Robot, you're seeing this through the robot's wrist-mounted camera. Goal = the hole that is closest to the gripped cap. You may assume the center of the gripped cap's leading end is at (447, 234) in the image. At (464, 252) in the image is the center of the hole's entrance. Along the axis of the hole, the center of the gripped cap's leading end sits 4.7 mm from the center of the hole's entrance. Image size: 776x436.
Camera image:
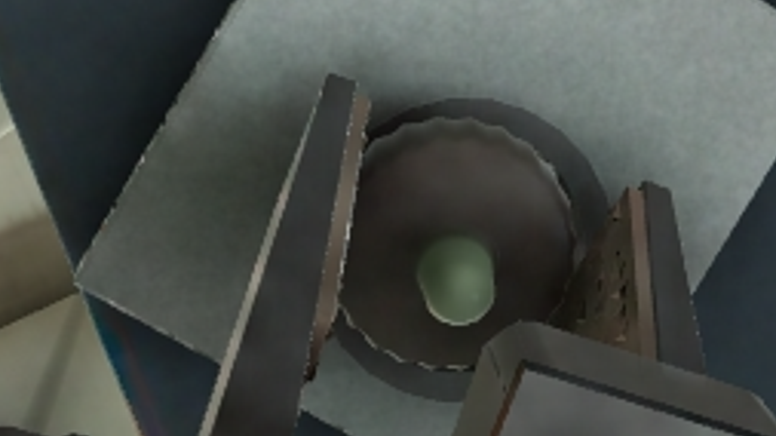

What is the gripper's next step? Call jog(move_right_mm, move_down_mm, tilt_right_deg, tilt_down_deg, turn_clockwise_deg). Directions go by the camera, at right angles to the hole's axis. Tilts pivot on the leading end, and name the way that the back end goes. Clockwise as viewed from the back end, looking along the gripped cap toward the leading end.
jog(3.5, 3.5, 5, -11, 0)
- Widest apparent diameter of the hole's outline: 248 px
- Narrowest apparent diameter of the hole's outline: 239 px
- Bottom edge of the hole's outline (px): (464, 373)
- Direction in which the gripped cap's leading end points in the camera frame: [-0.05, -0.34, 0.94]
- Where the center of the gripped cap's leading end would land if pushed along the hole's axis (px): (441, 229)
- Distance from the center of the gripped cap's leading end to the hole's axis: 4.9 mm
